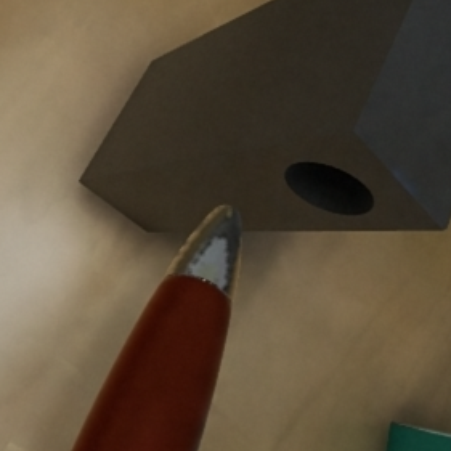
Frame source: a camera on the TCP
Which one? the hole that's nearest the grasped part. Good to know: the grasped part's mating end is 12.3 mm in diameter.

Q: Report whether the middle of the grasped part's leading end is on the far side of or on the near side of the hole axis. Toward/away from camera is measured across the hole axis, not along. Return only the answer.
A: Near side
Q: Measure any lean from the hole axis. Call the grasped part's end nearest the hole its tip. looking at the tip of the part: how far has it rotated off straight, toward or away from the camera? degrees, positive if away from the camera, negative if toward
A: +17°
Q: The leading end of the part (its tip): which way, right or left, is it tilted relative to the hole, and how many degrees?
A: Left, 5°
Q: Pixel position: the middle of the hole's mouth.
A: (327, 189)
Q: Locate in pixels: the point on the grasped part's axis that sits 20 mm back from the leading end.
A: (182, 328)
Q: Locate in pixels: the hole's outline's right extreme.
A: (371, 209)
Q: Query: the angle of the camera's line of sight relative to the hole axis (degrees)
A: 63
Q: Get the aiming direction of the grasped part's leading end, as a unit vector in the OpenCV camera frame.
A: [0.34, -0.76, 0.56]
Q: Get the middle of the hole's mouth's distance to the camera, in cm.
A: 9.6 cm
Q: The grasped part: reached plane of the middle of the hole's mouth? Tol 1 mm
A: No
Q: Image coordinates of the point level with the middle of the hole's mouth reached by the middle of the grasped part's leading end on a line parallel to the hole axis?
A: (268, 134)
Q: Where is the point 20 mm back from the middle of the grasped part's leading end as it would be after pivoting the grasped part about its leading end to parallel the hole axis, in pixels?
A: (165, 335)
